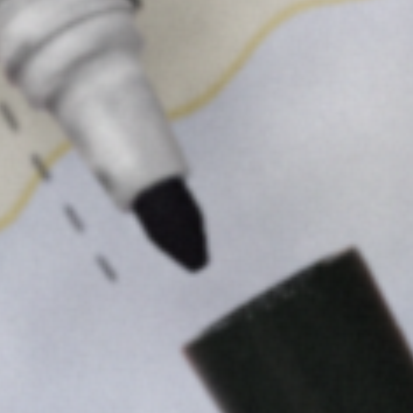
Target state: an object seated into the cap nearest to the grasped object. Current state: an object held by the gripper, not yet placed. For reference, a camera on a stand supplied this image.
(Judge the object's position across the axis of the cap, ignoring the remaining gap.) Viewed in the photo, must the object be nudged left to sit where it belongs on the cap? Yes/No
No
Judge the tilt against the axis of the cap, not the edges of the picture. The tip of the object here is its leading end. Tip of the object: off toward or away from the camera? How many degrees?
Toward, 9°
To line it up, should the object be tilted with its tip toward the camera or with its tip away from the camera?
Tilt it 9° with its tip away from the camera.
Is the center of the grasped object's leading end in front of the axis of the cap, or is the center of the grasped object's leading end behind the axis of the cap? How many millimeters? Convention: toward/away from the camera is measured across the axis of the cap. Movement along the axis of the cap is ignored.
Unclear from this view: probably between 14 mm in front and 15 mm behind. I'd look again from closer, or from another side.
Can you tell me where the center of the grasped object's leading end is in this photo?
(200, 268)
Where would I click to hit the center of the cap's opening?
(266, 295)
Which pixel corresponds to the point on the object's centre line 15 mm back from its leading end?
(112, 117)
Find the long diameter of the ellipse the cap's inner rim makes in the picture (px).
160
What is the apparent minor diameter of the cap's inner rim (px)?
6
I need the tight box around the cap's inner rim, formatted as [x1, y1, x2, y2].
[197, 254, 334, 336]
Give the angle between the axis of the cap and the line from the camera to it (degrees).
88
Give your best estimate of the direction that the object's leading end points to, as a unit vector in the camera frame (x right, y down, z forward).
[0.50, 0.86, -0.01]
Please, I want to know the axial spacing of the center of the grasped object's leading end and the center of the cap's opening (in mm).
4
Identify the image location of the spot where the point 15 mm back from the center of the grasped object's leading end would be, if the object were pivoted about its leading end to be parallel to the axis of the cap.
(108, 112)
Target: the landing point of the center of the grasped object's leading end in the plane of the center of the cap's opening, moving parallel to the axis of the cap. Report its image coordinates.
(227, 313)
